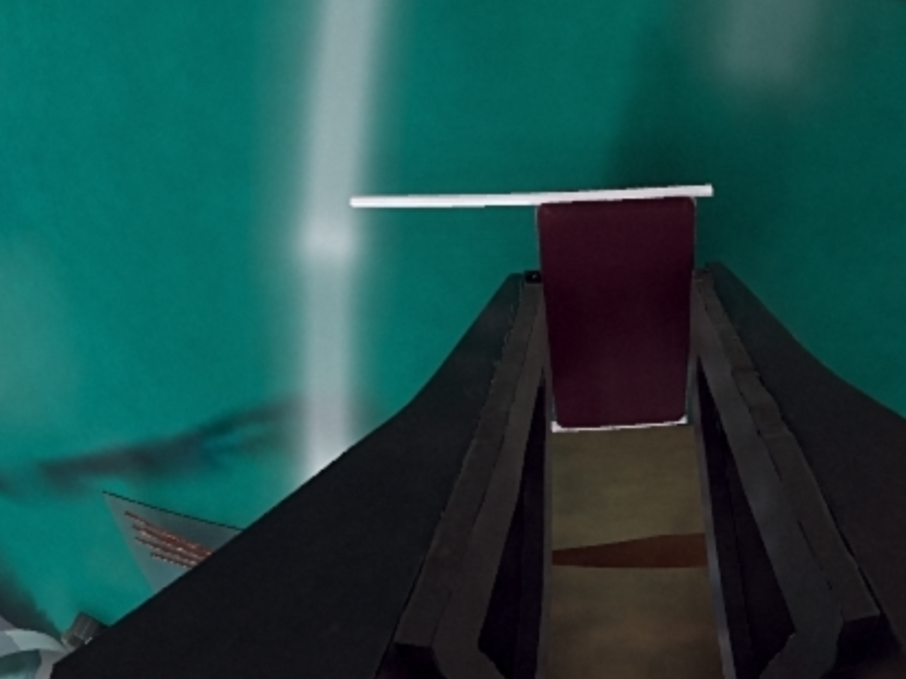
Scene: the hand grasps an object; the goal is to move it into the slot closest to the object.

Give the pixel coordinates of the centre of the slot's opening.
(655, 551)
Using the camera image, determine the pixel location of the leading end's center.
(551, 429)
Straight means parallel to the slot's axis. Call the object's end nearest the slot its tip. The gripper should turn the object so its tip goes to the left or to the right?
So the tip goes to the left.
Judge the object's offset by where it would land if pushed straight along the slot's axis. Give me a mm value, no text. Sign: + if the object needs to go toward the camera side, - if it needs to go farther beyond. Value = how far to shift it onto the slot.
5
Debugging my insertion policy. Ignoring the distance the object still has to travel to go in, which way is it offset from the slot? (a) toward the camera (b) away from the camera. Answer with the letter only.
b
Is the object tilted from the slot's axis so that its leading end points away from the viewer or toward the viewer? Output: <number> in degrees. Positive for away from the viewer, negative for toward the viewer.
0
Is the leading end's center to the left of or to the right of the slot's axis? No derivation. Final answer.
Left
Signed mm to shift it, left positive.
-19 mm
